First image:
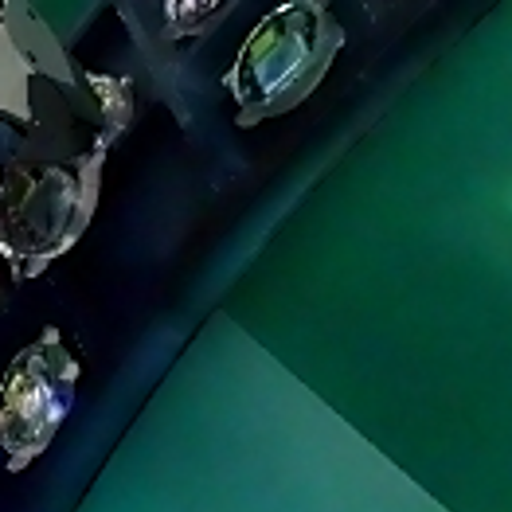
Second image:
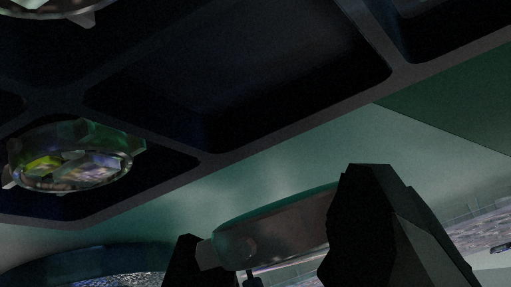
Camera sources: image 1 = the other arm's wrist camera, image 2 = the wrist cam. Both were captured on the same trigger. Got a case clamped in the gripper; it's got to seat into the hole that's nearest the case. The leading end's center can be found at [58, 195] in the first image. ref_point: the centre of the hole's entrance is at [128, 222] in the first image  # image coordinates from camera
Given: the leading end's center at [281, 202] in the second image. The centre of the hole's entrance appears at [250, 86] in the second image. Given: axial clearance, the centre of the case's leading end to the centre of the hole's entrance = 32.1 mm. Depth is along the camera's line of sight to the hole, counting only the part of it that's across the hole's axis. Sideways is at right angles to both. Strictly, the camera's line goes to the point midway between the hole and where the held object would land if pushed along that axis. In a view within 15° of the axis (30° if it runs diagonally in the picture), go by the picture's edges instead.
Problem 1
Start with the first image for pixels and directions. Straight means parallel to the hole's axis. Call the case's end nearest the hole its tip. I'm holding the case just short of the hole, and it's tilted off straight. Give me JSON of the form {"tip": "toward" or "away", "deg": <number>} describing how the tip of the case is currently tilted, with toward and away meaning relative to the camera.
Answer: {"tip": "away", "deg": 16.9}

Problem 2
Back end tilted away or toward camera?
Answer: toward

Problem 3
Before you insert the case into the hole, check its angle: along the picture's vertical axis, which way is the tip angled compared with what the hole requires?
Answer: Up

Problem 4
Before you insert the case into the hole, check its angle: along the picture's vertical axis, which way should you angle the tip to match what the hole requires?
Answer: Down
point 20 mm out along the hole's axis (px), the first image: [85, 205]
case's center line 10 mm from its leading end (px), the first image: [38, 195]
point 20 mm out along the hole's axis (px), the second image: [269, 156]
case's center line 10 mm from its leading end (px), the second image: [296, 243]
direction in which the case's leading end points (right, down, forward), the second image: [-0.34, -0.94, 0.06]
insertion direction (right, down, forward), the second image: [-0.23, -0.90, 0.38]
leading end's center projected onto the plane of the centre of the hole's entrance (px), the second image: [250, 86]
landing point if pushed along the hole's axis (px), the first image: [127, 221]

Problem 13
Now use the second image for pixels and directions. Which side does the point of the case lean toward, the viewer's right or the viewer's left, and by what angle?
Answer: The viewer's left, 5.2°

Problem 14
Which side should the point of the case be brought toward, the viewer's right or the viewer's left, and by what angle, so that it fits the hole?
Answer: The viewer's right, 5.2°
